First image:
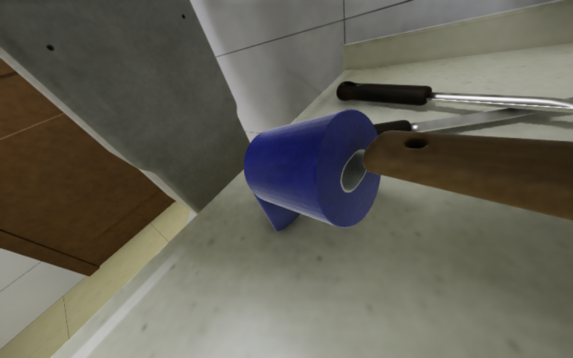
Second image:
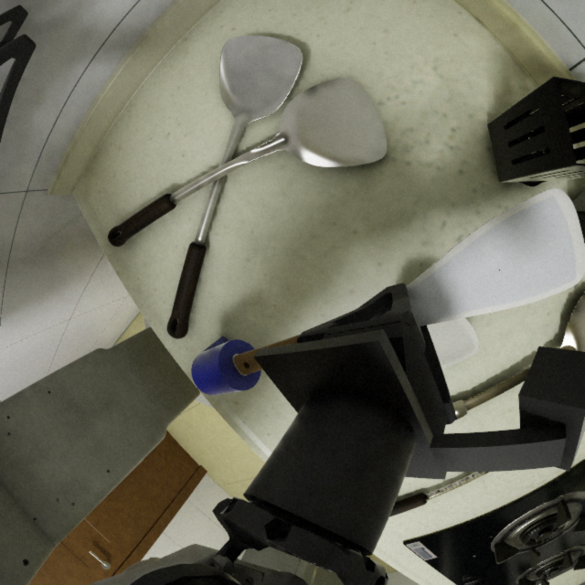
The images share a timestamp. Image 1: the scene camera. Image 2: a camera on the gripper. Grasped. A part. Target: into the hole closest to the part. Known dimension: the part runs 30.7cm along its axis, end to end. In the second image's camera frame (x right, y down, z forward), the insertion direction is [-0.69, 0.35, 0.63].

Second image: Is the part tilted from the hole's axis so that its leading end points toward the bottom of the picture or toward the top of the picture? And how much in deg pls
down, 1°
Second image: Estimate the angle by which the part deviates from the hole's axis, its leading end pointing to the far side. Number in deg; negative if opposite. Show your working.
If it were straight, the part would be seen about 35° from end-on
It's seen about 47° from end-on
Its rear end leans 47 - 35 = 12° to the far side, so its leading end points to the near side
Answer: -12
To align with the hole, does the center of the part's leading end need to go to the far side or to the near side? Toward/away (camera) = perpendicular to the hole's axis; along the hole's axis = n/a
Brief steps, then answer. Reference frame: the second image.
The second image: leading end at (237, 365), hole at (241, 364)
The first image: leading end at (369, 149), hole at (355, 170)
Let g be the gap along the axis, d the offset away from the second image's camera, and s the offset downward in the second image
s ≈ 0.3 mm
In the second image it looks -3.2 mm out along the axis: 0.59 g + 0.81 d = -3.2
In the first image it looks 4.6 mm out along the axis: 0.86 g + 0.17 d - 0.47 s = 4.6
Solving: g = 7.4 mm, d = -9.3 mm
Answer: far side
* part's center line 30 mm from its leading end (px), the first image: (479, 165)
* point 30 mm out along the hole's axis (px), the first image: (446, 175)
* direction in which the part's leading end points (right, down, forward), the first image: [-0.65, -0.27, 0.71]
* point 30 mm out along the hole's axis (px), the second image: (259, 359)
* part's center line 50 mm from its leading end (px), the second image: (279, 353)
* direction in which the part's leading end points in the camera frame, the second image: [-0.81, 0.36, 0.47]
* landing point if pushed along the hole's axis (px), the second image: (233, 367)
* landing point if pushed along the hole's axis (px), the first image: (352, 150)
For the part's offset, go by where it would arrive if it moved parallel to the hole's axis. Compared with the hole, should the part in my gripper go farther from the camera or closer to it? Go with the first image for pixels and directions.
It should go farther from the camera.
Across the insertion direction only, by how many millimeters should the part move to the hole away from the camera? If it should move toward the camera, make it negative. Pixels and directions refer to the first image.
+2.9 mm
